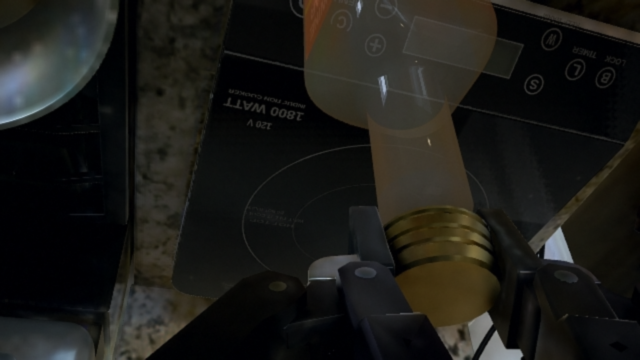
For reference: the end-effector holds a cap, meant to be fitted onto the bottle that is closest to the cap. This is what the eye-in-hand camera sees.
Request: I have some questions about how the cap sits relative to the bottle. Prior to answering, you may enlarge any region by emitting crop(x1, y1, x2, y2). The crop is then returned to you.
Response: crop(340, 140, 550, 350)
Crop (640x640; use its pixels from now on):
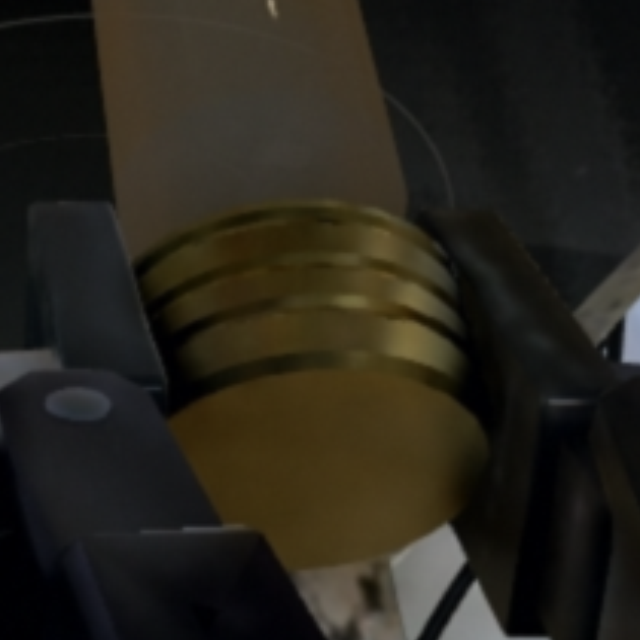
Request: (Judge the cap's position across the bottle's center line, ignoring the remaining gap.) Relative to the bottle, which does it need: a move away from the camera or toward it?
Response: toward
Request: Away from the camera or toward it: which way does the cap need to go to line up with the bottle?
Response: toward
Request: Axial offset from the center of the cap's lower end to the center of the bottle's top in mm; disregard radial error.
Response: 5.3 mm
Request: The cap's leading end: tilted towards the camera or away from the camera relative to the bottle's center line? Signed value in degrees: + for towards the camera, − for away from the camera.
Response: -4
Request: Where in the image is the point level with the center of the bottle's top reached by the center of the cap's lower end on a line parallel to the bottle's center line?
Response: [270, 267]
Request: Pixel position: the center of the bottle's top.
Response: [261, 219]
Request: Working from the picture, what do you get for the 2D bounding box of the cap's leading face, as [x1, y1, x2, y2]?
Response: [103, 197, 459, 419]
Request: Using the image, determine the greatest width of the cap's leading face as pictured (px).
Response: 358 px
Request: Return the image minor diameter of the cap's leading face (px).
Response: 218 px
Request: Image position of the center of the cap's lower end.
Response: [279, 316]
